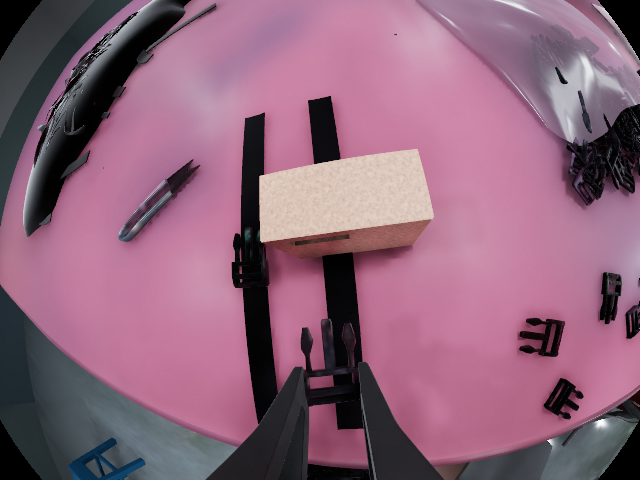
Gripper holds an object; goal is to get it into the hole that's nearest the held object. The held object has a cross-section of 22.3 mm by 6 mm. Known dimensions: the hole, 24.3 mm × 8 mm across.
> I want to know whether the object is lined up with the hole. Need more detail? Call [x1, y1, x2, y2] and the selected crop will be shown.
[180, 190, 460, 470]
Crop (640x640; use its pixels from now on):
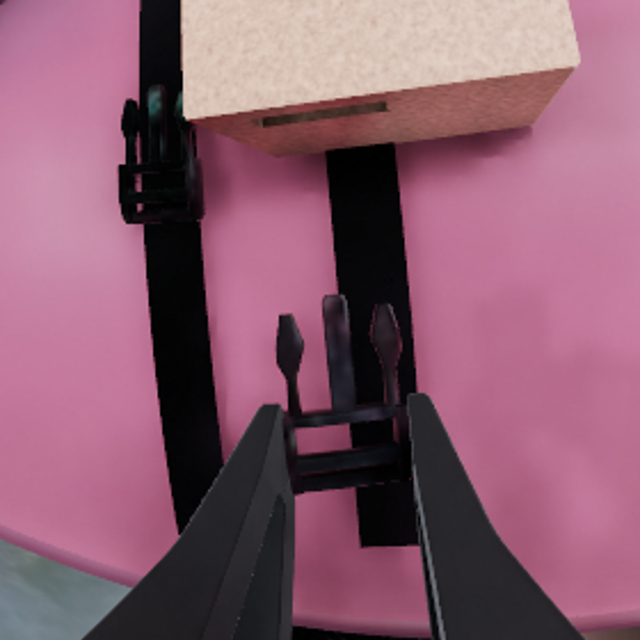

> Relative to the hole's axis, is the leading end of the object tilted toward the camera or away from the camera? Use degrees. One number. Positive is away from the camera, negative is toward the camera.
+0.5

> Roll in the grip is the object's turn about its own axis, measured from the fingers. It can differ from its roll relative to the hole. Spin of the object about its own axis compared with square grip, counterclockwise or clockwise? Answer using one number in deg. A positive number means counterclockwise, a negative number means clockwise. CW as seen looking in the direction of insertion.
-10.5

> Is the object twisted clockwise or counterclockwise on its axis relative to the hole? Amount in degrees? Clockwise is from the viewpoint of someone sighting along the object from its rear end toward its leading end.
clockwise, 16.9 degrees

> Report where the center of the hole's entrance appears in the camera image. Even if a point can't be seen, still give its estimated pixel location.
(319, 115)

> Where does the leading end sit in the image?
(333, 294)

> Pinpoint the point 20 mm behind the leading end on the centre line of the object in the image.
(344, 407)

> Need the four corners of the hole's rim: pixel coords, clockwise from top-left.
(245, 119), (385, 101), (390, 110), (260, 127)

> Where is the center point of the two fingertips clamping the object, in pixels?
(347, 418)

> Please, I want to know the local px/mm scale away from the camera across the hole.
1.2

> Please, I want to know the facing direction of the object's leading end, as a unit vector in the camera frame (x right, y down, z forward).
[-0.09, -0.97, 0.23]

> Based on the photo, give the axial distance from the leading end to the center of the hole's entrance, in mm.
31.0 mm

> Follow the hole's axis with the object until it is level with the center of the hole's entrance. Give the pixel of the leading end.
(317, 115)
